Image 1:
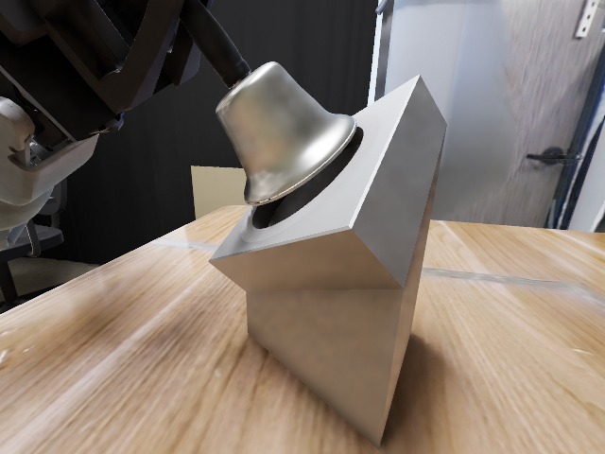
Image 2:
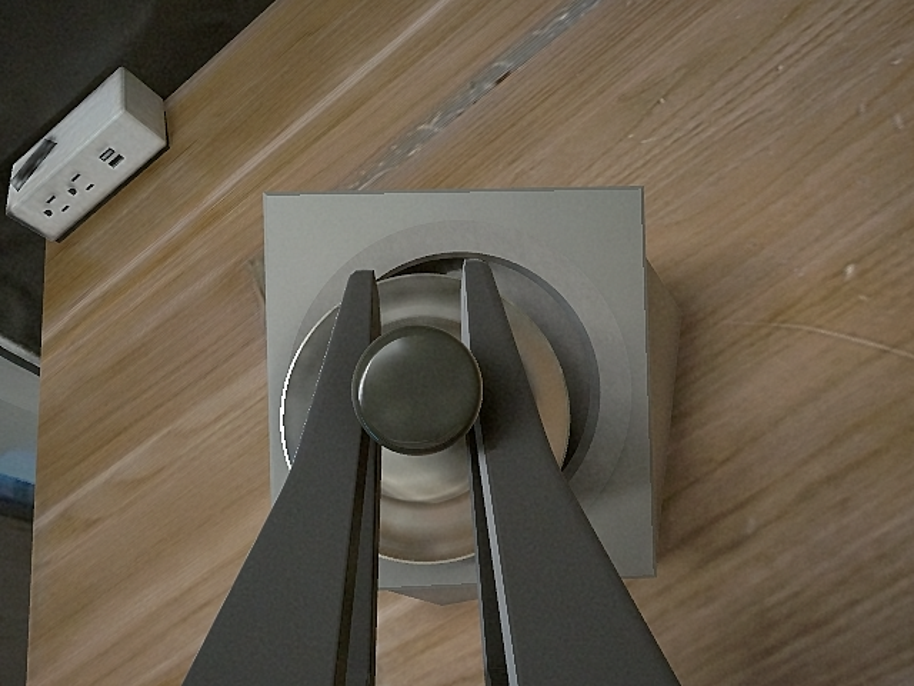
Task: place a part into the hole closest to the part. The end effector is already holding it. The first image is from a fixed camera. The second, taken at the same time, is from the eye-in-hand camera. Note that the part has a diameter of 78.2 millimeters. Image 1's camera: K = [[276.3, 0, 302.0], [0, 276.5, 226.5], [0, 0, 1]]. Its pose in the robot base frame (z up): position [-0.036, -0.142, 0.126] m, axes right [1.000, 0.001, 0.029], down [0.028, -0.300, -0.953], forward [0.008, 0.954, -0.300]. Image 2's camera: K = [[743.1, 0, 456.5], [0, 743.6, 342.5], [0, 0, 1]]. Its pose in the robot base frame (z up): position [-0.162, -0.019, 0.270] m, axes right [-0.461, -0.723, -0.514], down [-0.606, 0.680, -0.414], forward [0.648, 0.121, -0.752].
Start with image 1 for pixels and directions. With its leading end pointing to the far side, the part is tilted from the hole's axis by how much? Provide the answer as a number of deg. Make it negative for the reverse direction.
3

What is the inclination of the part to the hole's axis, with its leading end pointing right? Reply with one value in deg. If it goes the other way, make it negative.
-5

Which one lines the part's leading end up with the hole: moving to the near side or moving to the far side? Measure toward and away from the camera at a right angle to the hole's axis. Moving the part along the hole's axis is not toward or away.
Near side
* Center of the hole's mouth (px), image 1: [303, 175]
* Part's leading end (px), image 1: [298, 160]
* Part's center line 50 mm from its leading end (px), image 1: [241, 82]
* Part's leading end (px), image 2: [426, 415]
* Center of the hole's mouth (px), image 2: [461, 392]
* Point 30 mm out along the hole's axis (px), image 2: [469, 398]
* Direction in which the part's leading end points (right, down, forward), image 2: [-0.03, 0.12, 0.99]
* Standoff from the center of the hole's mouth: 5.6 mm
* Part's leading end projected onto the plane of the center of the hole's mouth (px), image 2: [425, 414]
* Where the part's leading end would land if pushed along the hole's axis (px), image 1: [304, 168]

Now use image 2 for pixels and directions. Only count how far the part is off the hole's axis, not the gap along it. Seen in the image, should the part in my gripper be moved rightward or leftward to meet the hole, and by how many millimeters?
Rightward, 9.9 mm
